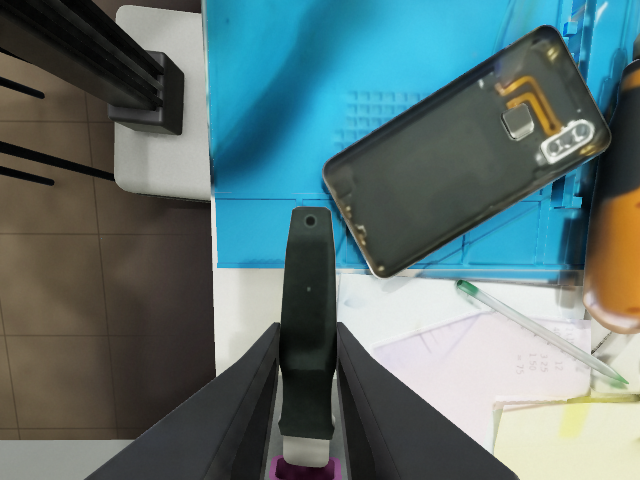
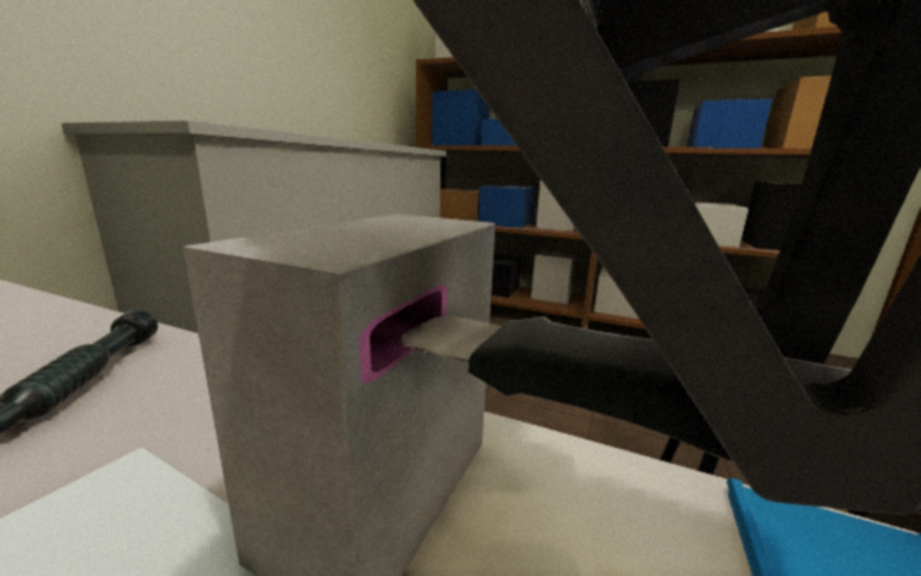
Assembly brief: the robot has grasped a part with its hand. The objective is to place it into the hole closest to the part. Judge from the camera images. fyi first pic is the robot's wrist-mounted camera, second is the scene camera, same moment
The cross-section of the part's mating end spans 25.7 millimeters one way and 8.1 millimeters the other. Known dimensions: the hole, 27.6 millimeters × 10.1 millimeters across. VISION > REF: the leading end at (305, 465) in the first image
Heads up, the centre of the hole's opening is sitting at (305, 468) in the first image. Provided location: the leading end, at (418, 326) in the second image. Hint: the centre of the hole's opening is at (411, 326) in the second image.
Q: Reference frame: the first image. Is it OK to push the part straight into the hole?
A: No. Turn the part 5 degrees counterclockwise, as seen from its rear end. Then push it straight in.

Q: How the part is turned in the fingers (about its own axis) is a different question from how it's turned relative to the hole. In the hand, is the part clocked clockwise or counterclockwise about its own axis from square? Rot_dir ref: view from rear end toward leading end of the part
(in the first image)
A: Clockwise
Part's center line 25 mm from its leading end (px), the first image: (307, 416)
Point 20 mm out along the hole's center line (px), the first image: (307, 429)
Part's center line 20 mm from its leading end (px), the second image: (511, 347)
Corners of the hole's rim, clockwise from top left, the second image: (369, 326), (442, 287), (441, 326), (371, 378)
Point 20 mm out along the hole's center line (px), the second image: (501, 346)
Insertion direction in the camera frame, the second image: [-0.91, -0.15, 0.39]
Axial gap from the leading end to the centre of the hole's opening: 0.0018 m
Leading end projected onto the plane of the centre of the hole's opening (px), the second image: (411, 324)
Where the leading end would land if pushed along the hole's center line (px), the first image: (305, 469)
